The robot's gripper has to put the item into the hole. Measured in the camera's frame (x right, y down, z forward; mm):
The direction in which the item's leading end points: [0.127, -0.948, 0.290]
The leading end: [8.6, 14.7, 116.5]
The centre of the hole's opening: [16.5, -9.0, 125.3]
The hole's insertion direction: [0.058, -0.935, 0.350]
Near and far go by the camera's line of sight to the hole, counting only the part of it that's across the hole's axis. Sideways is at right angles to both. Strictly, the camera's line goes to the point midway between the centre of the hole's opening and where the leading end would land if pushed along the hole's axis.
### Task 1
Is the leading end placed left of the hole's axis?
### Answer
Yes

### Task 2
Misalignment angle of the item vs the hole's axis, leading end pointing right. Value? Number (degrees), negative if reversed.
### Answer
+4.3

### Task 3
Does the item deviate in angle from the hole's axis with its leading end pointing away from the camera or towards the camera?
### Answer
Towards
